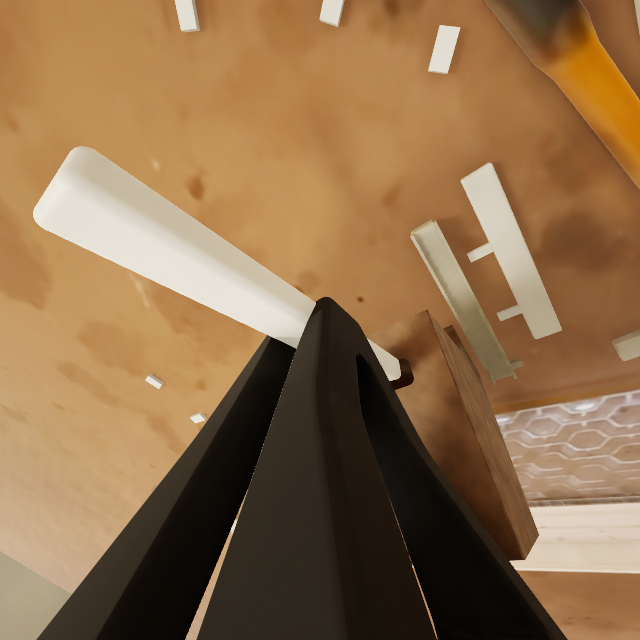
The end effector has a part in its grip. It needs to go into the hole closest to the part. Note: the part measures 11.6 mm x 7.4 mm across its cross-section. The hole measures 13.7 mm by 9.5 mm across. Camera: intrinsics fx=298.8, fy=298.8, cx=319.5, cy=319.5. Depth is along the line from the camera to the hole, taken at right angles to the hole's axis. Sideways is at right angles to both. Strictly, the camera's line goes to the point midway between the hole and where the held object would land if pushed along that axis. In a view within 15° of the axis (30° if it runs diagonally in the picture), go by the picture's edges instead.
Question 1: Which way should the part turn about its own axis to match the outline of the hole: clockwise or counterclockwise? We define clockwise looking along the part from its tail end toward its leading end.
counterclockwise
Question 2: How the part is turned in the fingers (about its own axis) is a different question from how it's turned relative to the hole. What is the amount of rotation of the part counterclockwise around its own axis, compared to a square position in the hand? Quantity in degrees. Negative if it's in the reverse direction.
-7
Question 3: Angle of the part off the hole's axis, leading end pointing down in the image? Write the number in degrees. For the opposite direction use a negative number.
-1
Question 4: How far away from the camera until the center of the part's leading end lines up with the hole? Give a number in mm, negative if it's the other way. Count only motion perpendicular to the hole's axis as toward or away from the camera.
-2.1
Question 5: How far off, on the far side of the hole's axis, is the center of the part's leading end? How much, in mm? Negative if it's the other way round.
2.1
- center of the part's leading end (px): (385, 372)
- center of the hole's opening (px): (392, 376)
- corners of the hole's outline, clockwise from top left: (371, 370), (407, 356), (415, 383), (377, 395)
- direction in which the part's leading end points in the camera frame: [0.59, 0.38, 0.71]
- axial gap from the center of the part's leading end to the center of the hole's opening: 1.4 mm
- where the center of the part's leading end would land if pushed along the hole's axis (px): (387, 373)
